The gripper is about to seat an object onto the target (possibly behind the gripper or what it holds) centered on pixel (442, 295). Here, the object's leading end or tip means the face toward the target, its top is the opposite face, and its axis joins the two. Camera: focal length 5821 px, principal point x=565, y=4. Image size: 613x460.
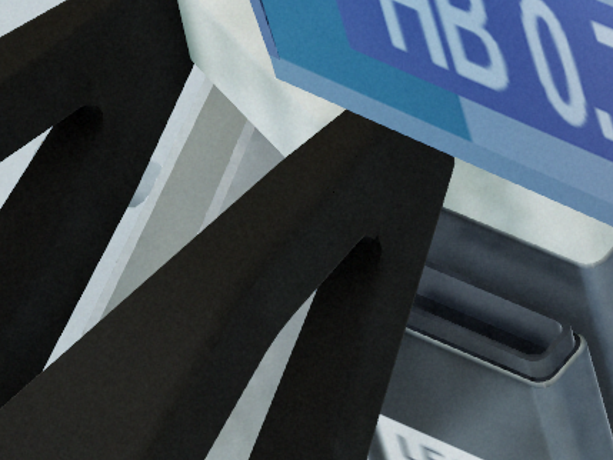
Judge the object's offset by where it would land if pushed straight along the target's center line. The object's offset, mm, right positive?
-9.2 mm
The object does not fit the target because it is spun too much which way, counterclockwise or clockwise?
clockwise
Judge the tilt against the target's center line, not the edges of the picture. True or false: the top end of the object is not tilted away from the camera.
False
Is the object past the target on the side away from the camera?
Yes
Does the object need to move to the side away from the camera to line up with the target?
No
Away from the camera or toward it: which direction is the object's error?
Away from the camera.
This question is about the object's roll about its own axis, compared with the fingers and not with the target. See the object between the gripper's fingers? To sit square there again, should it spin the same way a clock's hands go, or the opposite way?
It should spin the opposite way to a clock's hands, by 19°.
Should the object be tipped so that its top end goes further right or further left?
left
